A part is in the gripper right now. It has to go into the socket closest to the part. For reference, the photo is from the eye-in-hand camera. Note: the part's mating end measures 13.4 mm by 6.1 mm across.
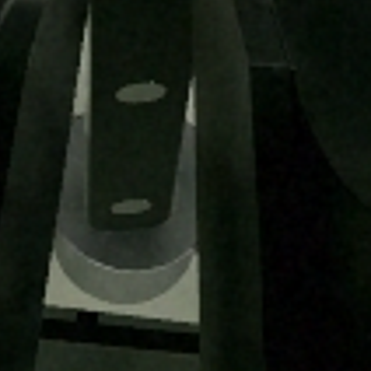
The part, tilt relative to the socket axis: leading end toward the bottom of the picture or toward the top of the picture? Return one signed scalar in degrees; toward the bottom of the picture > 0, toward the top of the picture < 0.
8.1
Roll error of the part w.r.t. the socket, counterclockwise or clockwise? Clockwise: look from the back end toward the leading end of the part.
counterclockwise
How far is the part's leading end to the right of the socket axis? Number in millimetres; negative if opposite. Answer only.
-1.2
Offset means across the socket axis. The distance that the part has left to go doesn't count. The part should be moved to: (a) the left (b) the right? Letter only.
b
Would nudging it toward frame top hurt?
No
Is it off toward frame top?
No
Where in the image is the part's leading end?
(126, 216)
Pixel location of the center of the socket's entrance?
(132, 183)
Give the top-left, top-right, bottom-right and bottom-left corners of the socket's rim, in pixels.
(87, 153), (181, 162), (178, 213), (82, 204)
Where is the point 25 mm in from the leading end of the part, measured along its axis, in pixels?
(131, 163)
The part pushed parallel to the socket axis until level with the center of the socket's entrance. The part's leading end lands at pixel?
(125, 219)
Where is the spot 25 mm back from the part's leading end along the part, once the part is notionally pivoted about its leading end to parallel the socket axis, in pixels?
(131, 187)
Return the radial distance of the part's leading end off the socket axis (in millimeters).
5.9
